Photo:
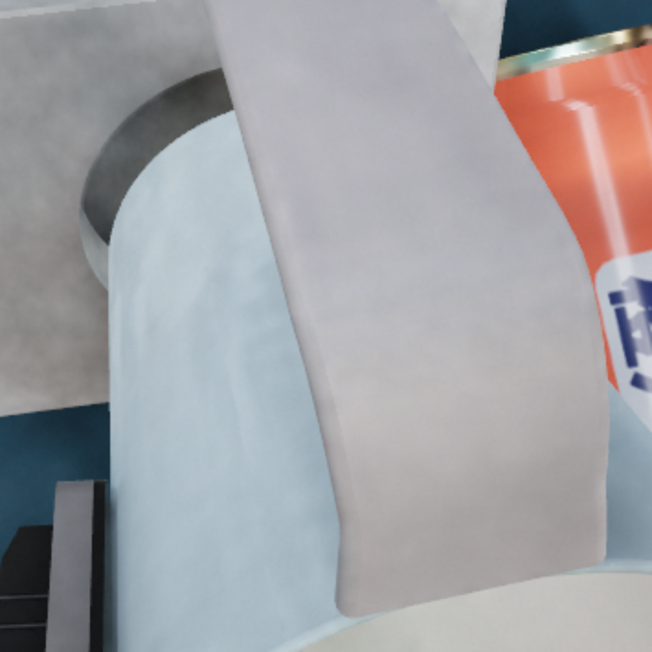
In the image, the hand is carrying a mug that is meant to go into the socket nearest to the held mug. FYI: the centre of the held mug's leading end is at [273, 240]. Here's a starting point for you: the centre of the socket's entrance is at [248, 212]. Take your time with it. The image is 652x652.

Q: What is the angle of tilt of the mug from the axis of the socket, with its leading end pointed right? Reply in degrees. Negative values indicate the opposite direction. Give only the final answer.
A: -1
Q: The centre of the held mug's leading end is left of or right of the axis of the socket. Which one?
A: right
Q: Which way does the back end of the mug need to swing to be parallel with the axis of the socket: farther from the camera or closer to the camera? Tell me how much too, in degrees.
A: farther, 1°
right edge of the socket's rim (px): [413, 161]
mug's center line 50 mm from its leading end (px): [344, 436]
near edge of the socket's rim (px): [204, 72]
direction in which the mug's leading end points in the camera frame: [-0.13, -0.57, 0.81]
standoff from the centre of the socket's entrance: 10 mm
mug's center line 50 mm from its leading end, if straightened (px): [338, 442]
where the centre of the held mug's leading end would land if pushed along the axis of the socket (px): [263, 210]
